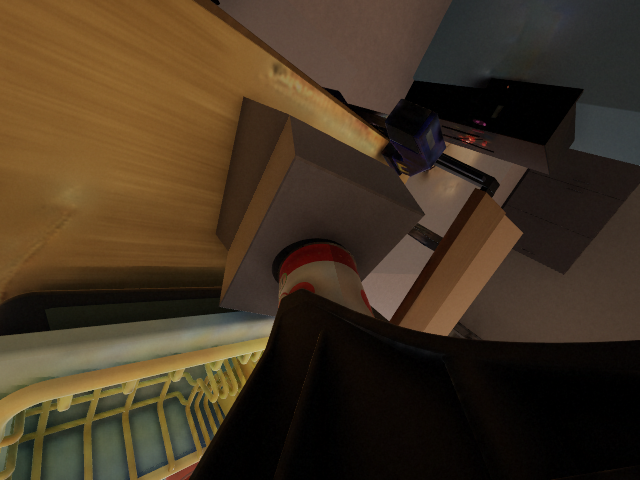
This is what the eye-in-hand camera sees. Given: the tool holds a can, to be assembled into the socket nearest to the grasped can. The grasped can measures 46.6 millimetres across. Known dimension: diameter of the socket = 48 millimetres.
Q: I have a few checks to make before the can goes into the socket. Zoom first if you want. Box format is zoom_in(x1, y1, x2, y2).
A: zoom_in(230, 170, 390, 330)
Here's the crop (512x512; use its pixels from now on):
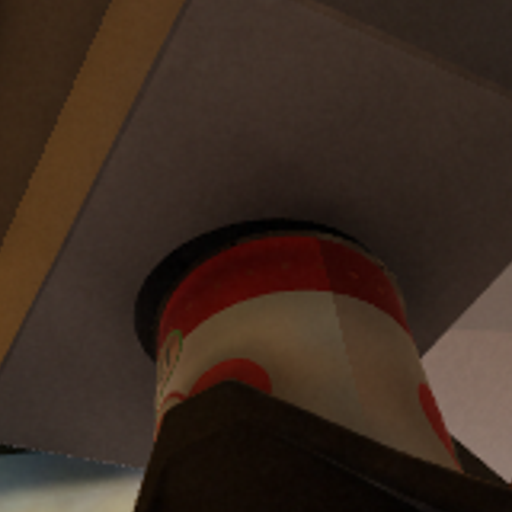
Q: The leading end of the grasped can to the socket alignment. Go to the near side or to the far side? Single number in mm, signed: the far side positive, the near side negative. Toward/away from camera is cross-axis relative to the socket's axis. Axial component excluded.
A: -0.5
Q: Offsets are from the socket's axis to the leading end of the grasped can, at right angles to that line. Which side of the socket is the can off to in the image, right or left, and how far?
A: Right, 2.6 mm
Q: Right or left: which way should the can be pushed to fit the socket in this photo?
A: It should be pushed to the left.
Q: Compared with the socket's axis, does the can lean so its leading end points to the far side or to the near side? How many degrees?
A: Far side, 9 deg
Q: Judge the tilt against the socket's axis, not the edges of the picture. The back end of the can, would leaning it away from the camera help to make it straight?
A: Yes
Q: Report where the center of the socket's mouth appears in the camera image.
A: [264, 314]
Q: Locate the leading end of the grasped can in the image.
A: [281, 335]
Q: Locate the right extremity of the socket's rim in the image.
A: [390, 294]
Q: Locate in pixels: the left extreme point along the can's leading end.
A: [155, 355]
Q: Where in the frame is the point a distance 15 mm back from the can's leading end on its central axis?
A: [291, 393]
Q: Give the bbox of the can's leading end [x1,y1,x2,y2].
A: [152, 229, 406, 426]
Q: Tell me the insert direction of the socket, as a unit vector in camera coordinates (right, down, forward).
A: [-0.13, -0.67, 0.73]
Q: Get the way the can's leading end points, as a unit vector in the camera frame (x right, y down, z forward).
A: [-0.12, -0.54, 0.83]
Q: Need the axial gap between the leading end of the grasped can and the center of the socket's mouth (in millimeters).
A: 5.2 mm
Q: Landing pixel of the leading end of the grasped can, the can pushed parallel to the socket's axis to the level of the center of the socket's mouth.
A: [278, 314]
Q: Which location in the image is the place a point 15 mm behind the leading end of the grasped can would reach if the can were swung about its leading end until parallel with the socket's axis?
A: [292, 403]
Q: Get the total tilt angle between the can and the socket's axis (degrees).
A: 9 deg
